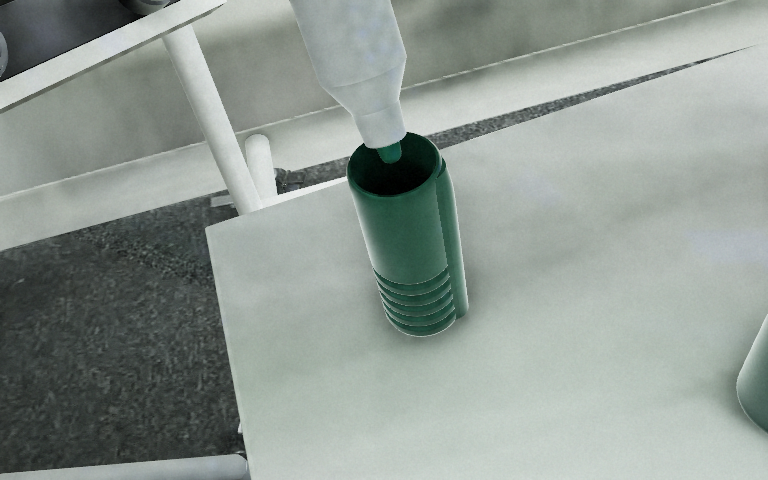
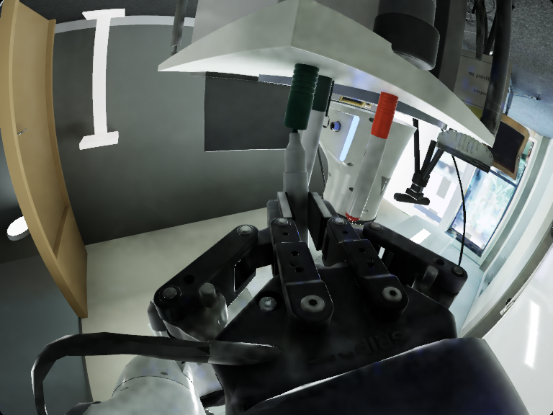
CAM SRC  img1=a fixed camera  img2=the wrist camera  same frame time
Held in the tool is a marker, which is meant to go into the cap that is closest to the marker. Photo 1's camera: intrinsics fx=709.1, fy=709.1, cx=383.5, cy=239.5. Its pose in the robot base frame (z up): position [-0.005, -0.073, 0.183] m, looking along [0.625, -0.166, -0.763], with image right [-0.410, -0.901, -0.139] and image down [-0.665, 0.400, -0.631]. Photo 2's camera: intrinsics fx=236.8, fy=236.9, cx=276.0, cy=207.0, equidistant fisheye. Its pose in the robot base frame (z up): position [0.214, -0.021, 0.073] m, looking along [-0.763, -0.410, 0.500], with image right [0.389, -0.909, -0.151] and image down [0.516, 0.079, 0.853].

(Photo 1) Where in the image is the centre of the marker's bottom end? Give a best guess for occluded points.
[393, 161]
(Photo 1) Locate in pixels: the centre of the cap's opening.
[393, 163]
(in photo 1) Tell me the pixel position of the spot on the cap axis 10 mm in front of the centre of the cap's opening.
[384, 117]
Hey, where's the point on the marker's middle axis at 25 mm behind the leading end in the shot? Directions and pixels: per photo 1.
[344, 11]
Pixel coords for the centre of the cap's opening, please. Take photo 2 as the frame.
[295, 126]
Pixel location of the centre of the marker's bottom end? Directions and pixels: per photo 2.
[294, 127]
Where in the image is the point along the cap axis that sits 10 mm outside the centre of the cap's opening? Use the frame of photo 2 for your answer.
[292, 141]
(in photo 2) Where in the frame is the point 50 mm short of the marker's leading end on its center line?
[296, 202]
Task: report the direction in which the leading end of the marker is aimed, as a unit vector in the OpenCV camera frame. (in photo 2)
[-0.02, -0.99, -0.14]
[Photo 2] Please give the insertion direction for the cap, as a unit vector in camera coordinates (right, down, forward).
[0.15, -0.85, -0.50]
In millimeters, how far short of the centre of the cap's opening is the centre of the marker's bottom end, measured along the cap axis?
1 mm
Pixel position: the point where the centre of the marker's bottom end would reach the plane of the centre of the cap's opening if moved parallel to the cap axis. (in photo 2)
[295, 126]
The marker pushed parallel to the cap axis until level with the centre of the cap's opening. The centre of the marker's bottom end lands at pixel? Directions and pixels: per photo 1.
[393, 164]
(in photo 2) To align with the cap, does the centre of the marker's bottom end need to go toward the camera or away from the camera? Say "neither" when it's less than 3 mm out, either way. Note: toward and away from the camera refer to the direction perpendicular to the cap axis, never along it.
neither
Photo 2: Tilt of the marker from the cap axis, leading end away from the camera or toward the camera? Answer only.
away
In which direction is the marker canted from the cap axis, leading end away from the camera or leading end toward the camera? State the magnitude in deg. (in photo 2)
away, 22 degrees
